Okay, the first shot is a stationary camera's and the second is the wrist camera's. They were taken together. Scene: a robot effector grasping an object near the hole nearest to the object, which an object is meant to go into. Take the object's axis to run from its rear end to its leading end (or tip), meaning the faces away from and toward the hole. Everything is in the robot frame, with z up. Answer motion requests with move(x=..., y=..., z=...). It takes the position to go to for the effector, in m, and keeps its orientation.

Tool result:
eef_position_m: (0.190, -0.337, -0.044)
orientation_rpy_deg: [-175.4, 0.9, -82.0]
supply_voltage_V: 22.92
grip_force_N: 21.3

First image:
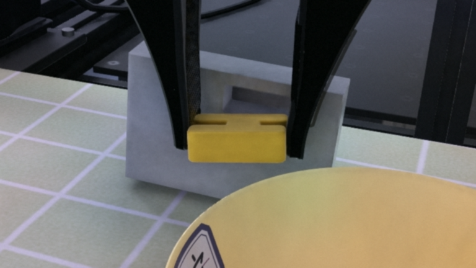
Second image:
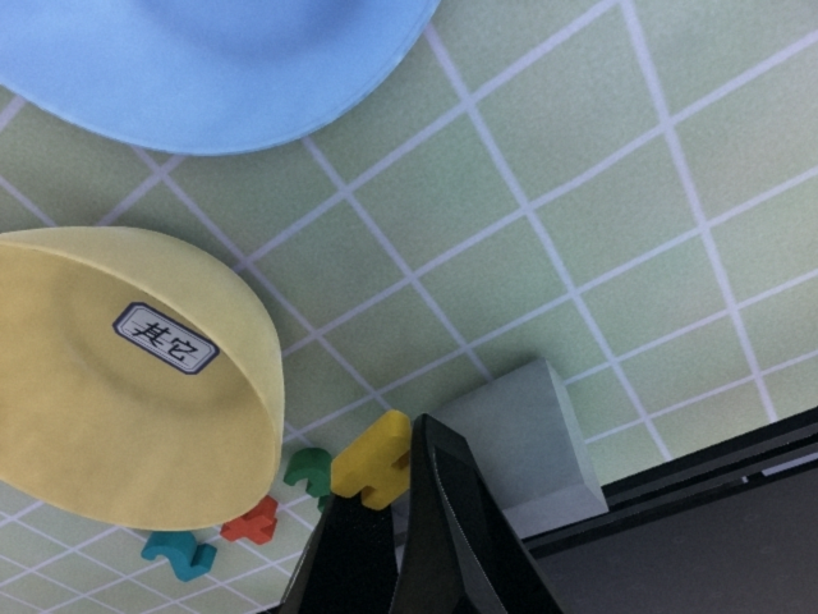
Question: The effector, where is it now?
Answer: (0.190, -0.337, -0.044)
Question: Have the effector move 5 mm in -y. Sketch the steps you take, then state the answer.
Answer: Now at (0.190, -0.337, -0.044)
Move by (0.000, -0.005, 0.000)
x: 0.190 + 0.000 = 0.190
y: -0.337 - 0.005 = -0.342
z: -0.044 + 0.000 = -0.044
Answer: move(x=0.190, y=-0.342, z=-0.044)
